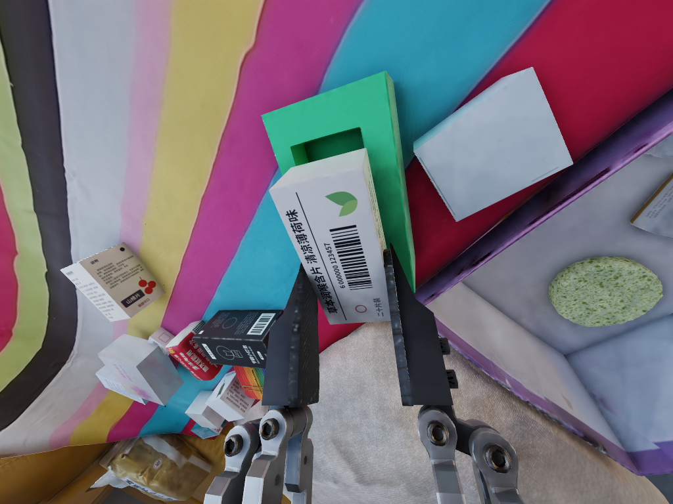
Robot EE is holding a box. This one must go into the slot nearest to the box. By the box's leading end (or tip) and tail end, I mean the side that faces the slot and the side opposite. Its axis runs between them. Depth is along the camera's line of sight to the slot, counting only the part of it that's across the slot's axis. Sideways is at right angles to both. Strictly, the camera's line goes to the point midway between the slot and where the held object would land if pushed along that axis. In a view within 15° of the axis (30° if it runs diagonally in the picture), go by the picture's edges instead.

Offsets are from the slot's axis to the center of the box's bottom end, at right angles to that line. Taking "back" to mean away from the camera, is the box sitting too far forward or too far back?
too far back
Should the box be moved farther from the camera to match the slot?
No
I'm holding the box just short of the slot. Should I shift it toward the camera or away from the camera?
I should shift it toward the camera.
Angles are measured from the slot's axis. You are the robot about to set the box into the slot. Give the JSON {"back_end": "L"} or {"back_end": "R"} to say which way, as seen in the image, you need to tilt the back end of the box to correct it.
{"back_end": "L"}
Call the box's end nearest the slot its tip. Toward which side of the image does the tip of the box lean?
Left
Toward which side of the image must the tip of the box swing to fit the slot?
Right
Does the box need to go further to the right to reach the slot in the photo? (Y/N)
N
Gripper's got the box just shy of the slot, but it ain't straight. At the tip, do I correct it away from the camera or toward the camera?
Away
